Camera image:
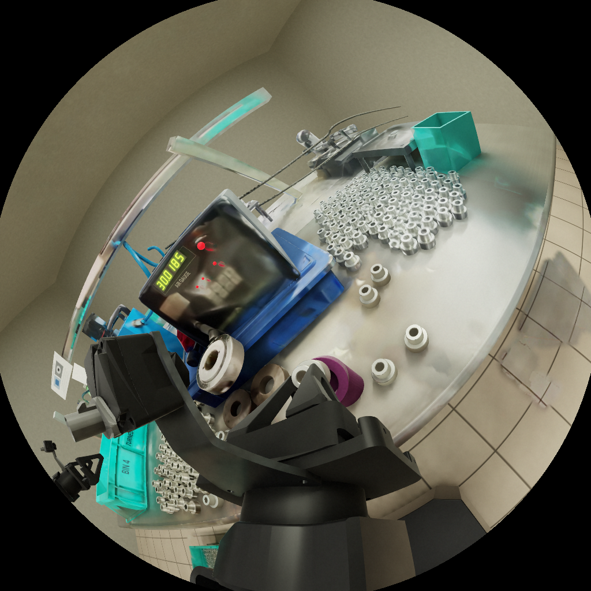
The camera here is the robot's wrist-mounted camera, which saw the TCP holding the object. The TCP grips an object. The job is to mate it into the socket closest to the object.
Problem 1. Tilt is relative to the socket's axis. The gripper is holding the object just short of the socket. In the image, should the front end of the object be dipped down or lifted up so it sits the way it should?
up

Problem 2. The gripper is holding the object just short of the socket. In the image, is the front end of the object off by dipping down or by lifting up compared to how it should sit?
down

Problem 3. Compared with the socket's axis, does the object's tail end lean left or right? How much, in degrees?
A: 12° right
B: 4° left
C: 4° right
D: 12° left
D

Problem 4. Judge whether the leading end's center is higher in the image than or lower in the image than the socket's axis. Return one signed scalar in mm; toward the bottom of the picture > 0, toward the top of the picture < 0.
-9

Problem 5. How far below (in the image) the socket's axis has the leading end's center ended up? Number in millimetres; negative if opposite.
-9

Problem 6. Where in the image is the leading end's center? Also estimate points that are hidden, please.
[314, 376]

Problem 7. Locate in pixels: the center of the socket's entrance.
[321, 384]

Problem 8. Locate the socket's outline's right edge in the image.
[338, 384]

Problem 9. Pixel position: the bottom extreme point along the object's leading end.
[314, 392]

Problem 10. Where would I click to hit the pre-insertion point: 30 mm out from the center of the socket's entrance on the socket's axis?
[315, 391]

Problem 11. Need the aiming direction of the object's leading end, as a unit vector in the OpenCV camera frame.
[0.46, 0.30, 0.84]

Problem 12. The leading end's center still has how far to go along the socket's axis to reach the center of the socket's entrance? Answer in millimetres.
Unclear when looking along the axis: roughly 0 to 14 mm. A side view would settle it.

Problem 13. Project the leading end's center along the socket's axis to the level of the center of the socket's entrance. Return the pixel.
[316, 374]
